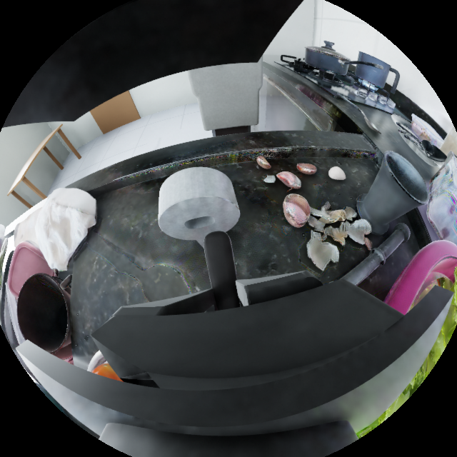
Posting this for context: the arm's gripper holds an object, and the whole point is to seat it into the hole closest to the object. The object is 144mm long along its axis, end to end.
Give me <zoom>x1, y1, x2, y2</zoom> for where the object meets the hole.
<zoom>130, 180, 270, 320</zoom>
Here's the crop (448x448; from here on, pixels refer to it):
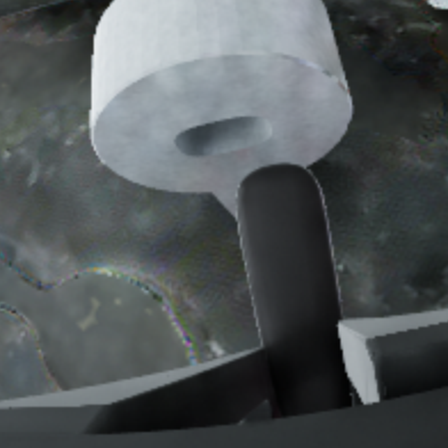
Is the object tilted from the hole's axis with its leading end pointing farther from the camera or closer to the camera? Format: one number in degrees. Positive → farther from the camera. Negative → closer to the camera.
-13
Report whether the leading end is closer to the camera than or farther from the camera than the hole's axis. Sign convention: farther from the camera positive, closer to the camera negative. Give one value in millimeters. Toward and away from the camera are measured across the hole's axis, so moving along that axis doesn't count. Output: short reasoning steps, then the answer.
Leading end at (273, 166), hole at (223, 137)
Gap along the axis ≈ 8.0 mm
Pushed straight in, it lands at (267, 134)
Its miss has a component of 4.3 px farther from the camera
Scale that way ≈ 2.25 px/mm
Offset = 4.3 / 2.25 = 1.9 mm
=> 1.9
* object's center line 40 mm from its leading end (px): (306, 349)
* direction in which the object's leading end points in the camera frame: [-0.18, -0.95, 0.24]
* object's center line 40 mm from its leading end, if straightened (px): (307, 348)
